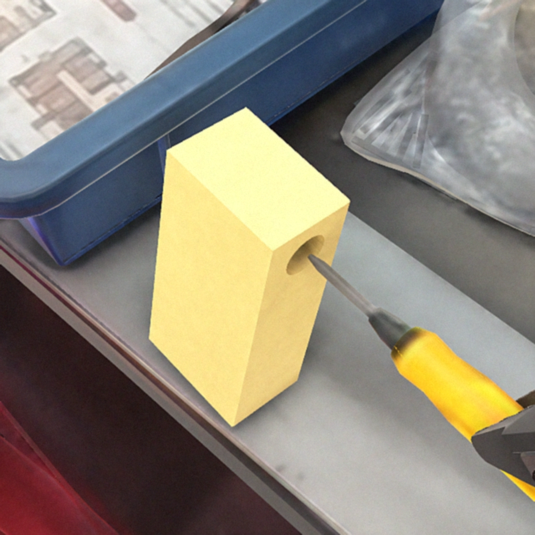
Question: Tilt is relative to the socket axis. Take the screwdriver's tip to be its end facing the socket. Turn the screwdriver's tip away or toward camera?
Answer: toward
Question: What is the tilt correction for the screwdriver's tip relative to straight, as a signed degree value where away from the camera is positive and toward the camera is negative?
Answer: -4°
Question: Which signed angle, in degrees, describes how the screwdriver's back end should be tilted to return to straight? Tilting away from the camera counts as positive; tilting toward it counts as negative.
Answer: +4°
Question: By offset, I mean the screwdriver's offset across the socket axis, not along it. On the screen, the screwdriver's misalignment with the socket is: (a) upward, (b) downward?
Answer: (a) upward
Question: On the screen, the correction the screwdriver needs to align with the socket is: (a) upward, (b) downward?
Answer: (b) downward
